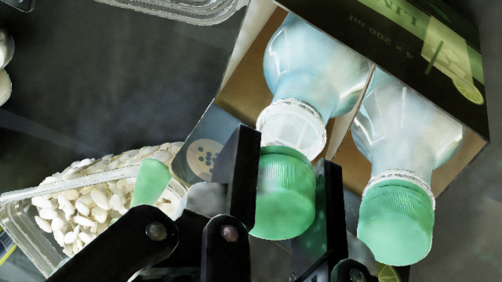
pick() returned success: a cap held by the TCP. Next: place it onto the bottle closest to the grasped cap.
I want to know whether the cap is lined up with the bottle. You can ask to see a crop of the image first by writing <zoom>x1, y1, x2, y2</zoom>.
<zoom>220, 110, 350, 240</zoom>
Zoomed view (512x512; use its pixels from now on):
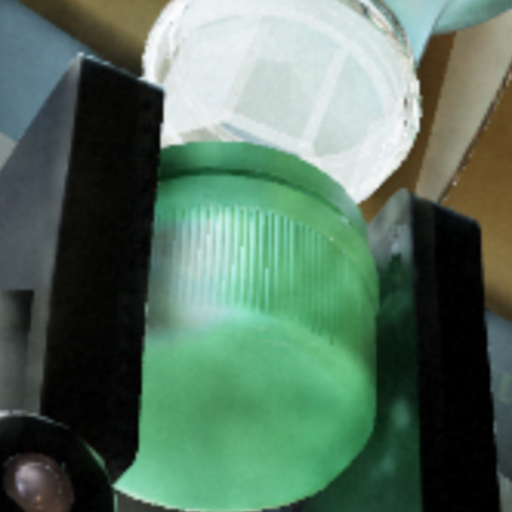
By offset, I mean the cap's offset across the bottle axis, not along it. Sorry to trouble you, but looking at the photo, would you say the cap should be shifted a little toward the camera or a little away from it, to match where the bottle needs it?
away
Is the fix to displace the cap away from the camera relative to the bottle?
Yes
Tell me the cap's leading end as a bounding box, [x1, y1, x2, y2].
[72, 138, 369, 339]
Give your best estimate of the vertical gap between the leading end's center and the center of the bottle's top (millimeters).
5.5
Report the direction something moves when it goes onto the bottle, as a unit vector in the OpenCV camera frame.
[0.29, -0.57, 0.77]
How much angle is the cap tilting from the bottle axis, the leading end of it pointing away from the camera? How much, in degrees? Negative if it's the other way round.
-4
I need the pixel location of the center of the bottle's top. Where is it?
(230, 207)
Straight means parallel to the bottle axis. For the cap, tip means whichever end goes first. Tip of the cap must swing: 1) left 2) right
2
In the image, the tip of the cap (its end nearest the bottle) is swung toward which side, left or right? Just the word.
left
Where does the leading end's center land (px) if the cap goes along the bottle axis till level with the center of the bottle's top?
(236, 204)
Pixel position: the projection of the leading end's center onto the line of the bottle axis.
(214, 247)
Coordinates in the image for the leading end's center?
(220, 244)
